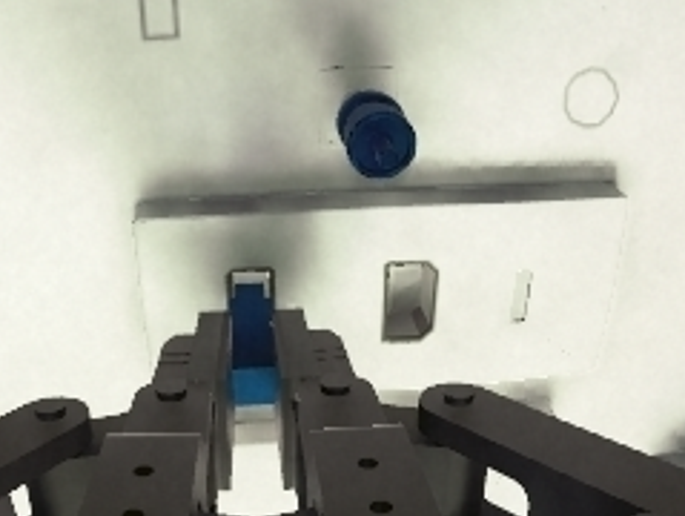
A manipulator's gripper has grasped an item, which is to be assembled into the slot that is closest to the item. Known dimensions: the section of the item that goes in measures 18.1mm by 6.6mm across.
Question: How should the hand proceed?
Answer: It's lined up and straight, so guide it straight in.
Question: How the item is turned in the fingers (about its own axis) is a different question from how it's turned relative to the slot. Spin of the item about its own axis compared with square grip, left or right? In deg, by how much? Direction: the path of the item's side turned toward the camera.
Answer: Left, 3°
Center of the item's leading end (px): [252, 315]
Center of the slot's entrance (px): [252, 310]
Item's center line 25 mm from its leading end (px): [256, 384]
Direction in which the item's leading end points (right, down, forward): [-0.01, -0.45, 0.89]
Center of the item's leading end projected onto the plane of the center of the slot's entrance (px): [252, 310]
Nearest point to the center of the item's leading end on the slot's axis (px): [252, 315]
